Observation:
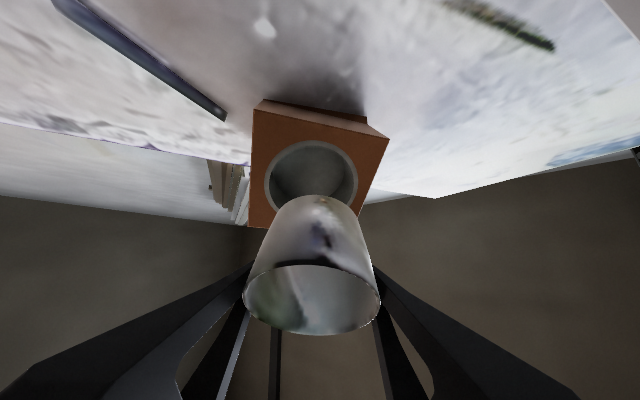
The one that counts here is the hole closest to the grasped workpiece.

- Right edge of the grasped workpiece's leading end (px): (359, 225)
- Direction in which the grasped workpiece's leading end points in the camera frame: [0.03, -0.58, 0.82]
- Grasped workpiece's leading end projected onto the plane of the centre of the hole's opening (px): (312, 202)
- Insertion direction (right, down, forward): [-0.13, -0.54, 0.83]
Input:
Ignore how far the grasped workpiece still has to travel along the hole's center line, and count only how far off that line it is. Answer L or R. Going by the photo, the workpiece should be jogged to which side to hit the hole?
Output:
R
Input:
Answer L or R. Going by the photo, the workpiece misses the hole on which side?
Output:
L
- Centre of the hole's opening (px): (312, 187)
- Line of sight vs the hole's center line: 30 deg
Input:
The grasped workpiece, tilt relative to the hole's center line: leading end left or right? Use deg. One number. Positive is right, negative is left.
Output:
9
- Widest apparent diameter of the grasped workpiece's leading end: 84 px
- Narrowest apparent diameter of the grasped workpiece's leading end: 62 px
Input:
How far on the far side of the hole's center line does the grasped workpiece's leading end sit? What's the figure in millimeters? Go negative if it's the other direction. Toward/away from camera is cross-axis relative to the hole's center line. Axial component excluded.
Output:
13.8
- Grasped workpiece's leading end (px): (316, 228)
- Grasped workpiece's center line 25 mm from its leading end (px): (314, 258)
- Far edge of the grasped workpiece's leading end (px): (322, 256)
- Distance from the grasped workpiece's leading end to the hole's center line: 14.0 mm
